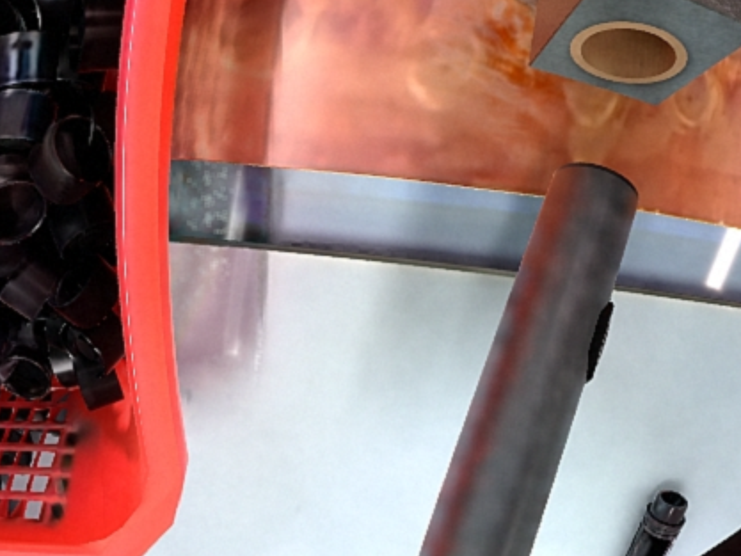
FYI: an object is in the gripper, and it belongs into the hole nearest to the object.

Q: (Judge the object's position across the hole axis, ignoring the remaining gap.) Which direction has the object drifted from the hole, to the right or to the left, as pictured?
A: It has drifted to the left.
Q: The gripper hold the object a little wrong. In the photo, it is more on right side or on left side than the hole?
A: Left side
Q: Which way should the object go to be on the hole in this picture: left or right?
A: right
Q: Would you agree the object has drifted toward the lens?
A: No
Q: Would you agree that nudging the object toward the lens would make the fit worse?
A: No
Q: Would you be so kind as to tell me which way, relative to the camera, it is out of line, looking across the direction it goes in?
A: Away from the camera
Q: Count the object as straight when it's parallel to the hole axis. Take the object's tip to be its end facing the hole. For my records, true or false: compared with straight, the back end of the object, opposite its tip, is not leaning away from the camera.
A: True
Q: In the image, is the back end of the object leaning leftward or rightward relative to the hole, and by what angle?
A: Leftward, 10.3°
